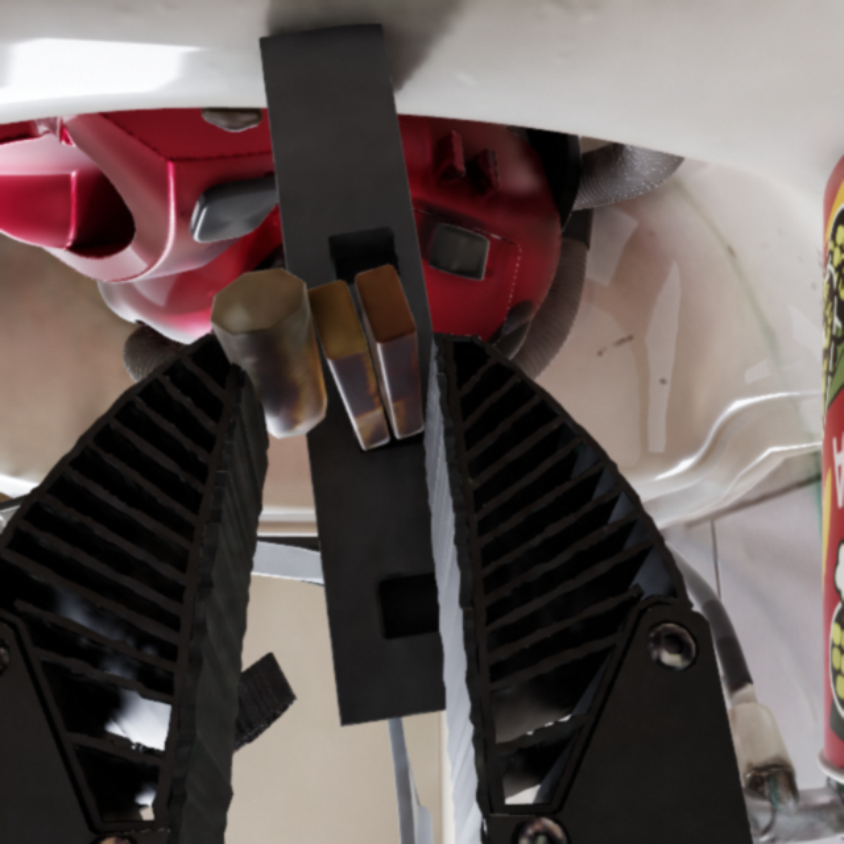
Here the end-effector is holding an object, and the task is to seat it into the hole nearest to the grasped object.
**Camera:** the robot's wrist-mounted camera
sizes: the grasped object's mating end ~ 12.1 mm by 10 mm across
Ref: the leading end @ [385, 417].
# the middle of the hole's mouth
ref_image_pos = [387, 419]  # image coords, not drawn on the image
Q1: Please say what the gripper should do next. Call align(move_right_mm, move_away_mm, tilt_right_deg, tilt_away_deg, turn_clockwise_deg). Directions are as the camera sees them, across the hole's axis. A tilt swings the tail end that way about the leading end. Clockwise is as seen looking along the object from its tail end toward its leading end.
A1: align(0.3, 0.1, -1, 1, 10)
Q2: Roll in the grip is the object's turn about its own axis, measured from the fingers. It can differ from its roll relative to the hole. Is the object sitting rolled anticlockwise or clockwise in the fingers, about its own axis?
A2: anticlockwise
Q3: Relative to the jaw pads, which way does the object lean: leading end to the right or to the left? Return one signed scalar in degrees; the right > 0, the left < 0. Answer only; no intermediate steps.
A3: 4
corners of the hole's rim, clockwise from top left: [348, 396], [417, 385], [426, 442], [356, 453]
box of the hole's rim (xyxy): [348, 385, 426, 453]
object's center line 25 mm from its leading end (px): [376, 377]
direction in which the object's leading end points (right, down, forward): [0.01, 0.25, 0.97]
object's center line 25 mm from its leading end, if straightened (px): [374, 375]
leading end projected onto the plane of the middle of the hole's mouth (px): [386, 419]
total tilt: 1°
